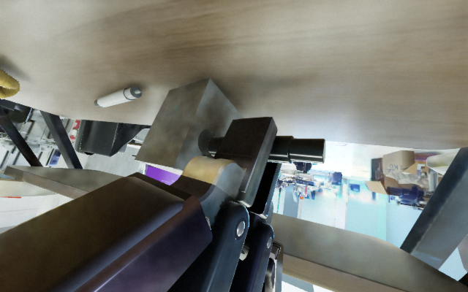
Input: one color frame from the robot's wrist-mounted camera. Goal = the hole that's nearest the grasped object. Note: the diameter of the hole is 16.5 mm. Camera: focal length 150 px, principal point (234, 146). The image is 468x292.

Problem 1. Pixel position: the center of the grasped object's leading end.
(214, 146)
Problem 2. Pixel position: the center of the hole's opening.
(207, 141)
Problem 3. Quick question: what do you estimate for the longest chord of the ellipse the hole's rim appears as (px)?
25
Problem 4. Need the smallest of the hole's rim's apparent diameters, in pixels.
18
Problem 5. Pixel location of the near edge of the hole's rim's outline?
(197, 141)
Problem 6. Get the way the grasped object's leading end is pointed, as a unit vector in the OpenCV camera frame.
[-0.81, -0.03, 0.59]
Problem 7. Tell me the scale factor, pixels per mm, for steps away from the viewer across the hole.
1.1
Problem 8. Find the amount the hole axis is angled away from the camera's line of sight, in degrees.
45
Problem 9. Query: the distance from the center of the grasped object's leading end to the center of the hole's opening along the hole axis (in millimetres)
10.2
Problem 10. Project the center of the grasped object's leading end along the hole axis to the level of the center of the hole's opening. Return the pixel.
(203, 145)
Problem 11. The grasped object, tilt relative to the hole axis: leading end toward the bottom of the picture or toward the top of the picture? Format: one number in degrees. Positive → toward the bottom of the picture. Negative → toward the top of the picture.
0
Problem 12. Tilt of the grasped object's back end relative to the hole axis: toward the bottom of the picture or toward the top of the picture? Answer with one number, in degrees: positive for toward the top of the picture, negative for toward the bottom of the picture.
0
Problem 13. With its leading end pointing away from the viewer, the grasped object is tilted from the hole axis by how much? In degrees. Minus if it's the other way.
1
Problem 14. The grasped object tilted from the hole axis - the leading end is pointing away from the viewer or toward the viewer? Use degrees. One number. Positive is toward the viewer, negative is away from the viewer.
-1
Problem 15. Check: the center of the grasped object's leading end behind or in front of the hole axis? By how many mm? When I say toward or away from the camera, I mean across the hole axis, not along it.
3.9 mm in front
